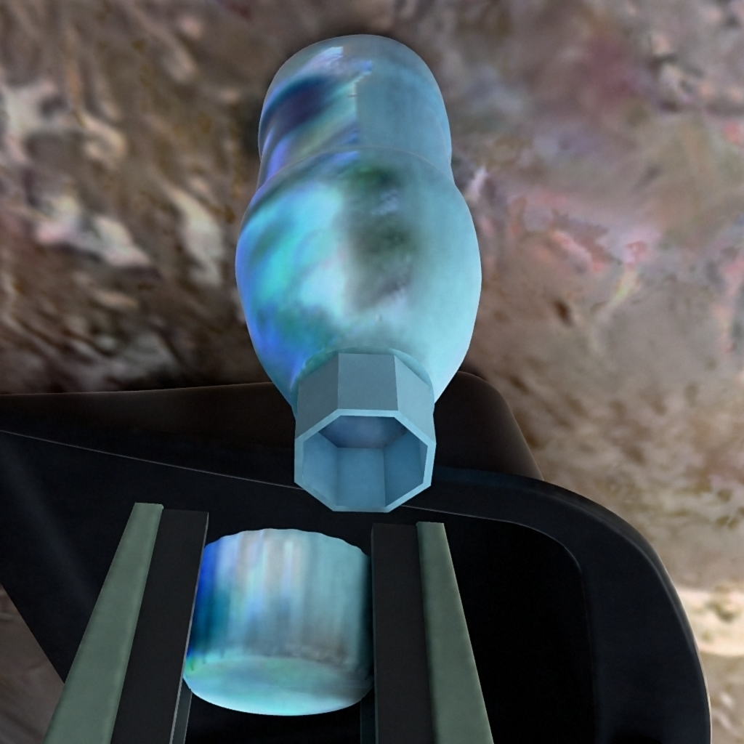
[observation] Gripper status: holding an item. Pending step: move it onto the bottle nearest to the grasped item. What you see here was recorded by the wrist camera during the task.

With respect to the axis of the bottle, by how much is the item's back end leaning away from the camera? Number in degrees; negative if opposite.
+15
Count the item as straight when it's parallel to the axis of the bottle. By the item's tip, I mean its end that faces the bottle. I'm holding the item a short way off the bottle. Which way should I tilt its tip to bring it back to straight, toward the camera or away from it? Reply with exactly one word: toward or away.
away
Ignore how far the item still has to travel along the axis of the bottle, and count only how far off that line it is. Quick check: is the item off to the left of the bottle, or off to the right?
It's off to the left.
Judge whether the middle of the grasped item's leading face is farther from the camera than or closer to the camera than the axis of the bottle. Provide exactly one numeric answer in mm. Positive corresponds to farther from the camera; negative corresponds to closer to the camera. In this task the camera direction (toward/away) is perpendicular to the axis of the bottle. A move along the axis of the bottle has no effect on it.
+11.6
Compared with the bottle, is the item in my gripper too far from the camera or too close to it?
It's too far from the camera.
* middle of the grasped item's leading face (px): (286, 571)
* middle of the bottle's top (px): (363, 463)
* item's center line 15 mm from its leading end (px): (279, 657)
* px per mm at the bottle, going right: 5.6
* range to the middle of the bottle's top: 16.0 cm
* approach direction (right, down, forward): [-0.02, -0.61, 0.80]
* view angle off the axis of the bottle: 43°
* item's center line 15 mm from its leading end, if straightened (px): (280, 646)
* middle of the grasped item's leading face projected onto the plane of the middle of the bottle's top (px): (290, 507)
